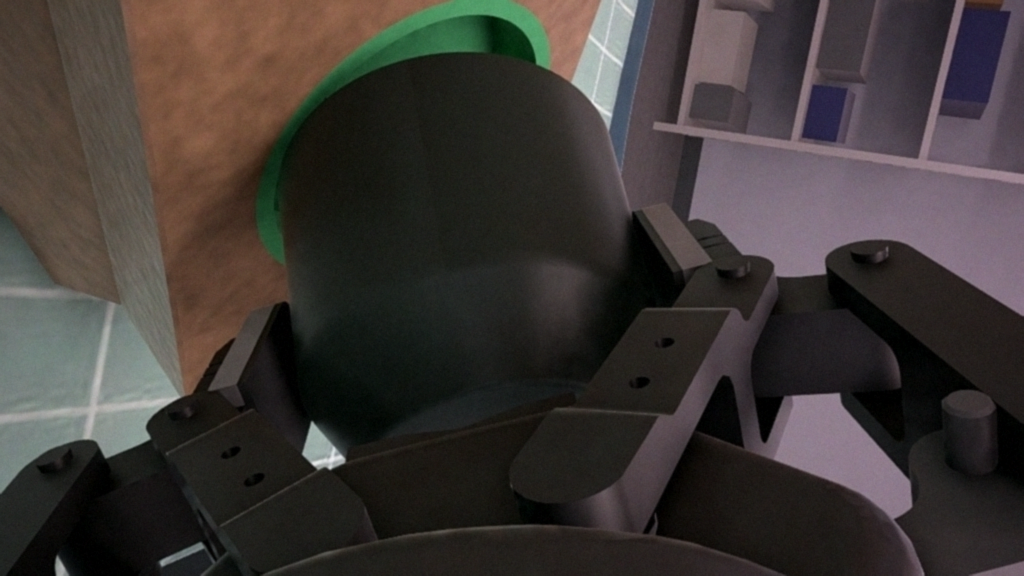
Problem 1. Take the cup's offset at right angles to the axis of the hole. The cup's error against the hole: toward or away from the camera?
Toward
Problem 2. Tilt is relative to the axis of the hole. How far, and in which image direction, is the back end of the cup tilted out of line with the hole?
22° to the left
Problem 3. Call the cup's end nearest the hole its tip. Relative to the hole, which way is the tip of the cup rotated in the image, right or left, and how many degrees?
Right, 22 degrees
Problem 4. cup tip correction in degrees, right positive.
-22
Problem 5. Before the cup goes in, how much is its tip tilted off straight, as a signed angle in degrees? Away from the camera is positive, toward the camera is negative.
+22°
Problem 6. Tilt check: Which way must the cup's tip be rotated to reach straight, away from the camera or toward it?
The tip must be rotated 22° toward the camera.
